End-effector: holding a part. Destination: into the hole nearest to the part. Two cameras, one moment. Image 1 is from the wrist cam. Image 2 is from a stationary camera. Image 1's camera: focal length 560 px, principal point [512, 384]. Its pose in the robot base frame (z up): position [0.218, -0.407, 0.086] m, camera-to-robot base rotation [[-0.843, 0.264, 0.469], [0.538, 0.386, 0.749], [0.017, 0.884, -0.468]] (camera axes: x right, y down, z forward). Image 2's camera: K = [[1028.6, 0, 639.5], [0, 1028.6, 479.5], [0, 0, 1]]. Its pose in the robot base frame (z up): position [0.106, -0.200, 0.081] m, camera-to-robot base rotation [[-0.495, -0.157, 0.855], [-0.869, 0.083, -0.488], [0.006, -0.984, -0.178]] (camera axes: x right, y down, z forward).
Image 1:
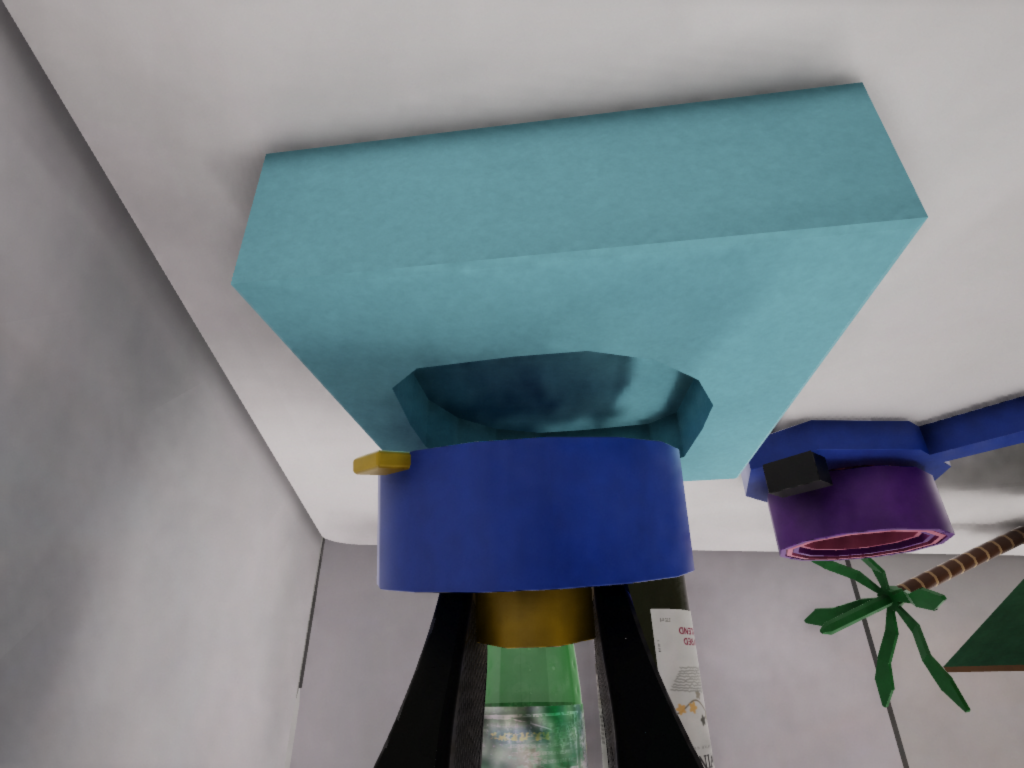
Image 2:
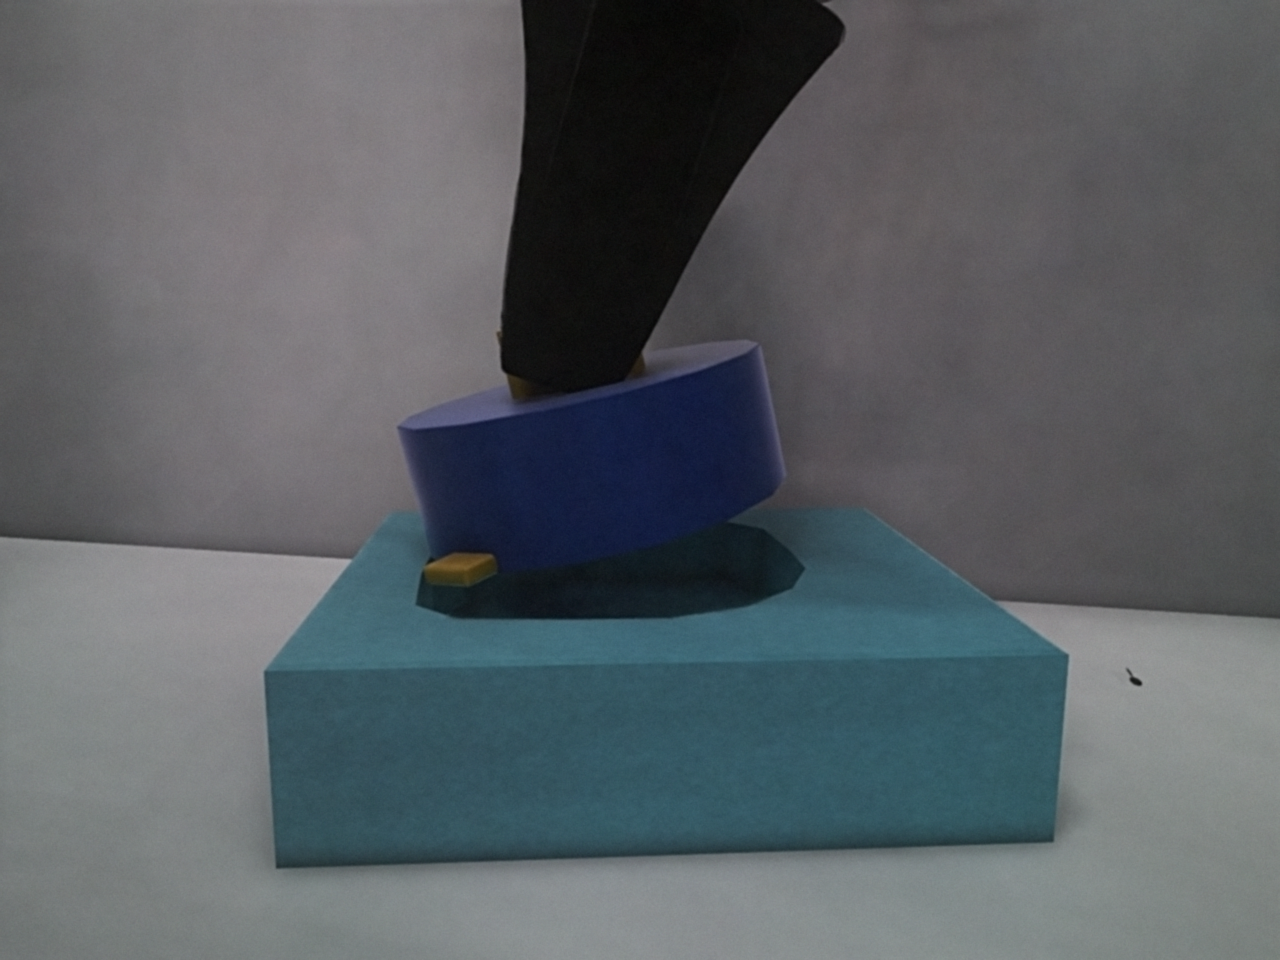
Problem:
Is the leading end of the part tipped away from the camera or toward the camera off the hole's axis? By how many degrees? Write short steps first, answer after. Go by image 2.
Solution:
If it were straight, the part would be seen about 78° from end-on
It's seen about 77° from end-on
Its back end leans 78 - 77 = 1° toward the camera, so its leading end points away from the camera
Answer: Away, 1°

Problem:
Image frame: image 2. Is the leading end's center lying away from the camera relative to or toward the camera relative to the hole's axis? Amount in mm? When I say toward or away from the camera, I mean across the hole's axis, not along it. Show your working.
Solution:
Image 2: leading end at [608, 510], hole at [614, 561]
Image 1: leading end at [527, 462], hole at [559, 427]
Let g be the gap along the axis, d the offset away from image 2's camera, and s the offset to the right in image 2
s ≈ -1.1 mm
In image 2 it looks 10.2 mm out along the axis: 0.97 g + 0.25 d = 10.2
In image 1 it looks -8.3 mm across the axis (right is positive): -1.0 d + 0.02 s = -8.3
Solving: g = 8.4 mm, d = 8.3 mm
Answer: Away, 8.3 mm

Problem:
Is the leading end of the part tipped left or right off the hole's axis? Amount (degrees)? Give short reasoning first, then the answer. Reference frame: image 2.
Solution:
Leading end at [608, 510]
20 mm back along its center line: [586, 413]
If it were straight, that would be at [608, 410]
The difference has a component of 22.6 px left
At about 5.09 px/mm, that's 22.6 / 5.09 = 4.4 mm
Its back end leans asin(4.4 / 20) = 13° that way, so its leading end points right
Answer: Right, 13°

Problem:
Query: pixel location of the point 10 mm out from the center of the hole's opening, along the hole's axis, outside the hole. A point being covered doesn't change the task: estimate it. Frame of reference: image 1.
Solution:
[561, 465]

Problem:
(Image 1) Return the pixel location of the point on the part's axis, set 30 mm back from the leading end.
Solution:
[534, 592]

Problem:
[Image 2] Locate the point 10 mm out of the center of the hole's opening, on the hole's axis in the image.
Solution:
[614, 510]

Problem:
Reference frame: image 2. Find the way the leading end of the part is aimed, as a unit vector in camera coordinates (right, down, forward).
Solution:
[0.22, 0.96, 0.20]

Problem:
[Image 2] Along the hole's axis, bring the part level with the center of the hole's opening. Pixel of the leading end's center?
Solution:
[608, 550]

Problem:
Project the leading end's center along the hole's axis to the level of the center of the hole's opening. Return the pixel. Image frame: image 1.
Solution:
[526, 430]

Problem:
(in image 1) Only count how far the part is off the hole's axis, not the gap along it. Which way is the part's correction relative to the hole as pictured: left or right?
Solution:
Right

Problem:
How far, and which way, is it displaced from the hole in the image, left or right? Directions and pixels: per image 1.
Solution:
8.3 mm left
